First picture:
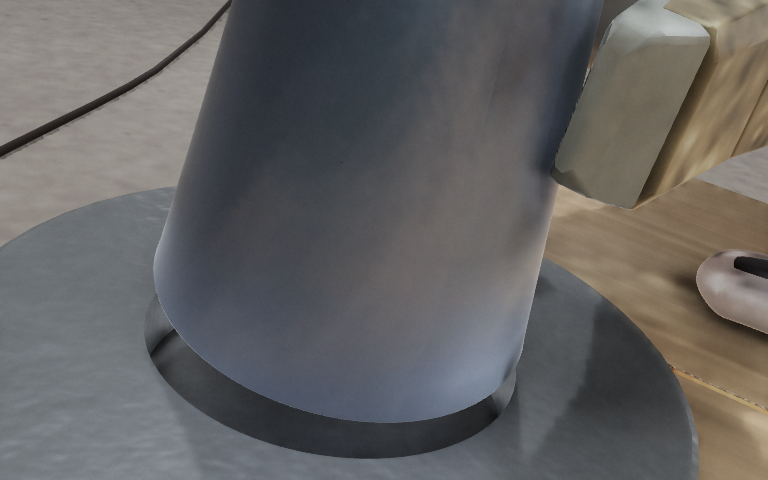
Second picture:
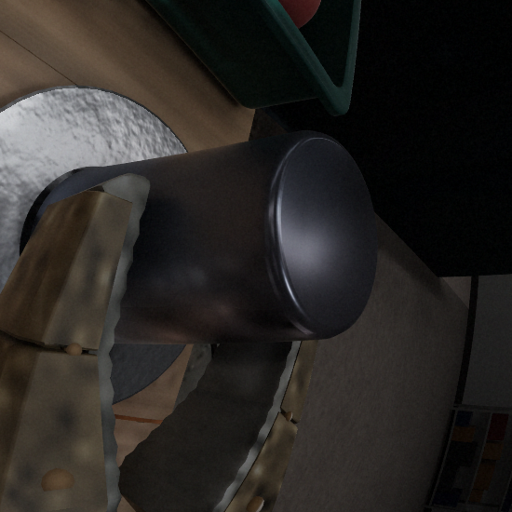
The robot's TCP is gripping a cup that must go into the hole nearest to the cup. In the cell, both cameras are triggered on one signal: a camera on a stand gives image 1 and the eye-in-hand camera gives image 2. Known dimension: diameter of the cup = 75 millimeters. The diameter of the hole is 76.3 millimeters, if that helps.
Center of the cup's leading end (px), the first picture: [343, 287]
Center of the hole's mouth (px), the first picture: [334, 333]
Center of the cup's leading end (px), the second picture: [114, 254]
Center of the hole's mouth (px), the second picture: [100, 252]
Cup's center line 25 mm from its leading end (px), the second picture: [147, 252]
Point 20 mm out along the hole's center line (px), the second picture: [127, 255]
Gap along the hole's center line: 10.9 mm
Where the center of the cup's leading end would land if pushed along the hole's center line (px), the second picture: [100, 253]
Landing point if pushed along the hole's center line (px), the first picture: [335, 332]

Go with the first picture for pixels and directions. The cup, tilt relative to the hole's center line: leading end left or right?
Left

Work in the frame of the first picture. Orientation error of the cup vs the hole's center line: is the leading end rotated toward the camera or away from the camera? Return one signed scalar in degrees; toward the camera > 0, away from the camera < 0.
-6
